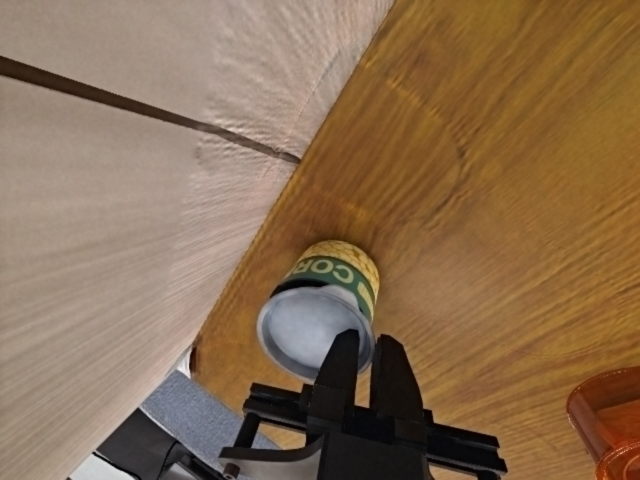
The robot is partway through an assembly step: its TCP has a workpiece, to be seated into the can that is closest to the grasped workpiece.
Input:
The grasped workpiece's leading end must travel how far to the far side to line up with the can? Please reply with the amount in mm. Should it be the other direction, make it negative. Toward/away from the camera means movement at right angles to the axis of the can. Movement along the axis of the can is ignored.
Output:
2.9
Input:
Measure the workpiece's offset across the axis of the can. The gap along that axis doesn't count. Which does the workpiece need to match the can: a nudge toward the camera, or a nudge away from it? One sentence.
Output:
It needs a nudge away from the camera.
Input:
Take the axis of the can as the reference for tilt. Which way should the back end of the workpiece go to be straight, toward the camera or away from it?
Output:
Away from the camera, by 3°.
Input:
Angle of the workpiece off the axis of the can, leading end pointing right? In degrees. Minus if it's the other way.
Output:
-5
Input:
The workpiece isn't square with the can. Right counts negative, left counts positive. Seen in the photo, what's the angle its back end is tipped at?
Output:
-5°
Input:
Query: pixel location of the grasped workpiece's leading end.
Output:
[316, 329]
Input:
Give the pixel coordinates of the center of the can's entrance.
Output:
[315, 324]
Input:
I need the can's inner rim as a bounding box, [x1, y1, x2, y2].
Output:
[269, 280, 366, 362]
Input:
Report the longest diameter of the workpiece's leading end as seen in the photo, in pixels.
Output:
103 px
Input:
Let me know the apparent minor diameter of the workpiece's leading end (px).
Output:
78 px
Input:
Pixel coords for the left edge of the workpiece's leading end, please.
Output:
[269, 309]
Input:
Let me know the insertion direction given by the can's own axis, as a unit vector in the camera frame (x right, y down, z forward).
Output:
[0.30, -0.40, 0.86]
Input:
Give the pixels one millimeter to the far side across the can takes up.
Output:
1.2
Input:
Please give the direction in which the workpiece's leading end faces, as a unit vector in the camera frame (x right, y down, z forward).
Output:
[0.20, -0.39, 0.90]
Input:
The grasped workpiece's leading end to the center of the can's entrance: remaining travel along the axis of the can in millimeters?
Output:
6.3 mm
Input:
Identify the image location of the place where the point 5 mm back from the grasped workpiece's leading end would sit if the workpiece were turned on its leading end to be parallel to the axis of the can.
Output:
[313, 336]
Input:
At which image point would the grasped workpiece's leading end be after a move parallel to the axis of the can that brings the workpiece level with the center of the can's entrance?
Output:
[320, 322]
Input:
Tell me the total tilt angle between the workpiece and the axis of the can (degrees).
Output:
6°
